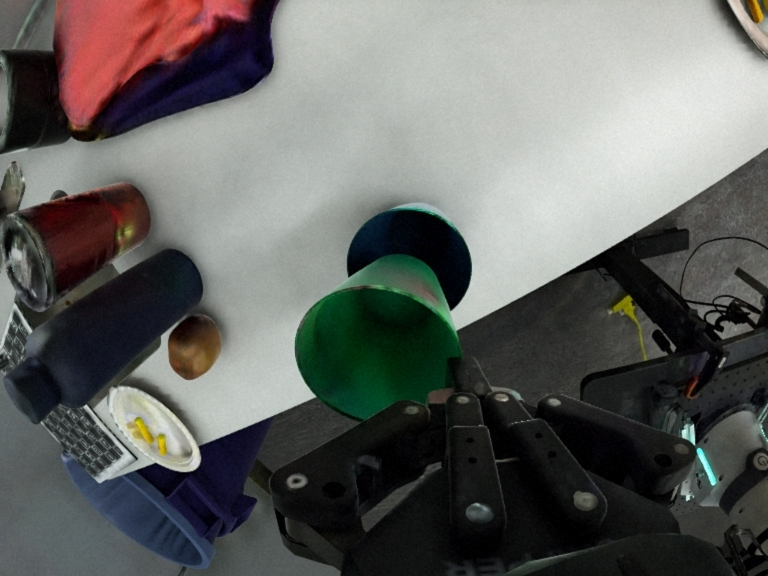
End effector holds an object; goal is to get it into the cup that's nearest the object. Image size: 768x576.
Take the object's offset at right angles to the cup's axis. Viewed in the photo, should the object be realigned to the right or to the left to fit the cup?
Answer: Right
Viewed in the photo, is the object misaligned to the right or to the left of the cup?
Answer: Left
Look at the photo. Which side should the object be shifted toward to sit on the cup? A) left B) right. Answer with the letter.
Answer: B
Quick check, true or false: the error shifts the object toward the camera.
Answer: False
